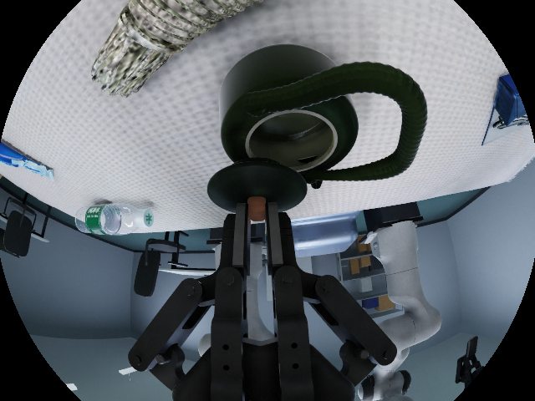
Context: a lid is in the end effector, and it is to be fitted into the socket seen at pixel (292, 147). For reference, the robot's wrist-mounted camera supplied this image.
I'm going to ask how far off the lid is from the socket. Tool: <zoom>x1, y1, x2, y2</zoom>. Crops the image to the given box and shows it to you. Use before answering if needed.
<zoom>150, 40, 380, 270</zoom>
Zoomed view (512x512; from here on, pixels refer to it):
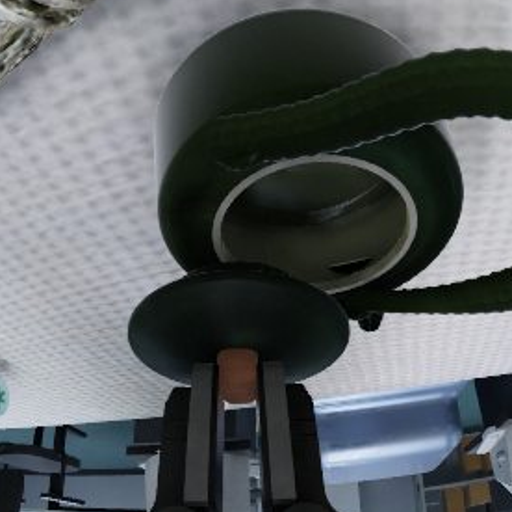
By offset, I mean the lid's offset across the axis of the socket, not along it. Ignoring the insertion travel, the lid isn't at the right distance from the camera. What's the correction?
Bring it closer to the camera.
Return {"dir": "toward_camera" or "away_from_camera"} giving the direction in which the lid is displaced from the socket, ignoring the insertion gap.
{"dir": "away_from_camera"}
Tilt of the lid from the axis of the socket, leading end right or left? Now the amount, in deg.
Right, 0.1°
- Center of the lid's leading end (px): [238, 307]
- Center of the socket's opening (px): [316, 238]
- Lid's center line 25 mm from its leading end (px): [238, 387]
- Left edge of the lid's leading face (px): [168, 313]
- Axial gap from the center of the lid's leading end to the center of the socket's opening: 0.0110 m
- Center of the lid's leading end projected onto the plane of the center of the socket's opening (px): [238, 277]
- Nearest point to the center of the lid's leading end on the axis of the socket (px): [321, 269]
